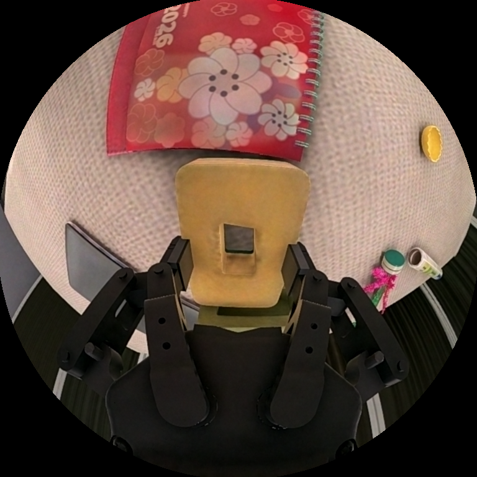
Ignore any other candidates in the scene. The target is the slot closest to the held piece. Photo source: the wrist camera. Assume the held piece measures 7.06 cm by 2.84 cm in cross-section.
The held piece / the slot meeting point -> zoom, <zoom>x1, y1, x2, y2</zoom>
<zoom>110, 140, 330, 360</zoom>
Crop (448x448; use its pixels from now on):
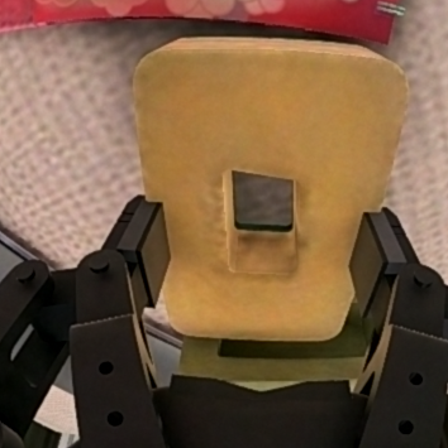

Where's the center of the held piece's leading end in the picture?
(255, 315)

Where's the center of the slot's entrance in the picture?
(302, 329)

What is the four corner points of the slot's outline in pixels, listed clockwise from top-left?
(222, 299), (372, 302), (386, 355), (217, 356)

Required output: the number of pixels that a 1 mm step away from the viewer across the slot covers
1.8

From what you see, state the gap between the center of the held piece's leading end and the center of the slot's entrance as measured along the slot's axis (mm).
1.0 mm

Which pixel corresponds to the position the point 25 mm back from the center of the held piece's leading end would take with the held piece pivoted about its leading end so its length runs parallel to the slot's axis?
(259, 277)

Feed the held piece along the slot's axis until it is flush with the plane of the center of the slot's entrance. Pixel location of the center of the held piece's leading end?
(255, 316)

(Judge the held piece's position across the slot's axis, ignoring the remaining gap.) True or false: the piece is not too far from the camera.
False

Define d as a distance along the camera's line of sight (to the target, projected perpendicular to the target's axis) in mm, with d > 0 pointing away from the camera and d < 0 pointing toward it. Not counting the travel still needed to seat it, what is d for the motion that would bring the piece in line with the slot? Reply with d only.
-2.3

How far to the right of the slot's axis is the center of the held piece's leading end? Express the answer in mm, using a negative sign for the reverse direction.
-21.7

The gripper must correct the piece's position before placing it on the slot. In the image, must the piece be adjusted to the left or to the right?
To the right

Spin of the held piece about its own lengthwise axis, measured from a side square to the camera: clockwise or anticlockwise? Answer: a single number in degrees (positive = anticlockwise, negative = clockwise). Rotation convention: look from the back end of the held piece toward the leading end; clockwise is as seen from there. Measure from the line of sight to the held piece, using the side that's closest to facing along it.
1

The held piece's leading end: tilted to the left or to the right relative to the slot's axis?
right

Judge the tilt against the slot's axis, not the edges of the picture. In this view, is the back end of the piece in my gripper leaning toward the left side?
Yes

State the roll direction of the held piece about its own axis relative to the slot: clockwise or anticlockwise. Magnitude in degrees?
clockwise, 1°

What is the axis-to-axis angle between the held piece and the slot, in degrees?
2°
